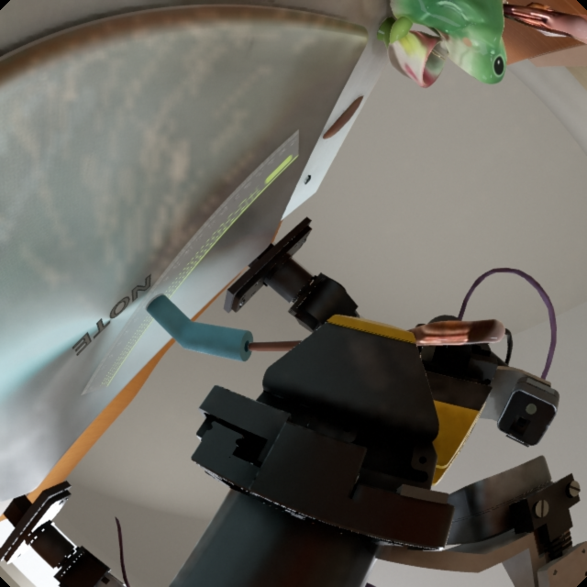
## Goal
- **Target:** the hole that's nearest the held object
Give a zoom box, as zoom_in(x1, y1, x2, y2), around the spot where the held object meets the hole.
zoom_in(190, 290, 290, 390)
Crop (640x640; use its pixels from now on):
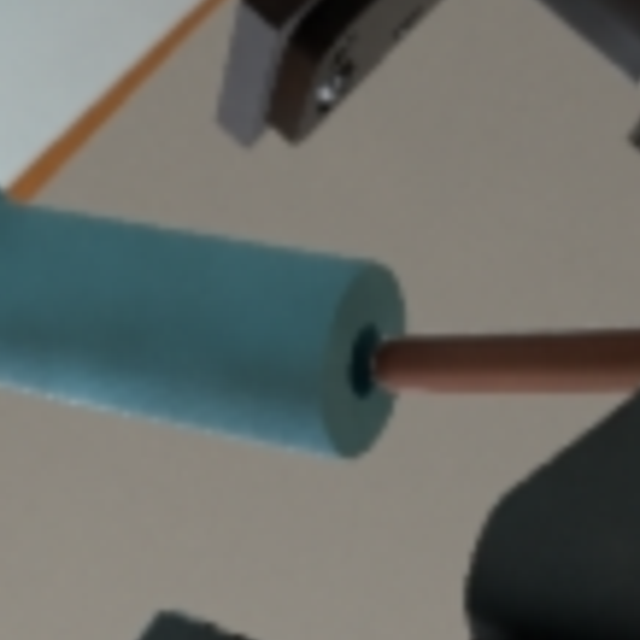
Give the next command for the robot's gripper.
Swing the held object's back end 9.2° toward the bottom of the picture and 11.2° nearer to the camera, pivoting on its leading end. Move the held object 1.9 mm further from the camera. Then slide it straight in.
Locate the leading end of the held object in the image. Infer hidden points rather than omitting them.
[370, 363]
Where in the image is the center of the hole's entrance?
[365, 361]
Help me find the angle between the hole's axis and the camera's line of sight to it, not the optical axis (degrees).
66.2
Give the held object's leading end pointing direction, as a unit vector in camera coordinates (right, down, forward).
[-1.00, 0.02, 0.05]
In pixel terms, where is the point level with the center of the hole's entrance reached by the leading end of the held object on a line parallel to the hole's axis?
[356, 361]
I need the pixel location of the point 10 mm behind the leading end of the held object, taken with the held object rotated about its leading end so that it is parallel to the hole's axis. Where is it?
[485, 383]
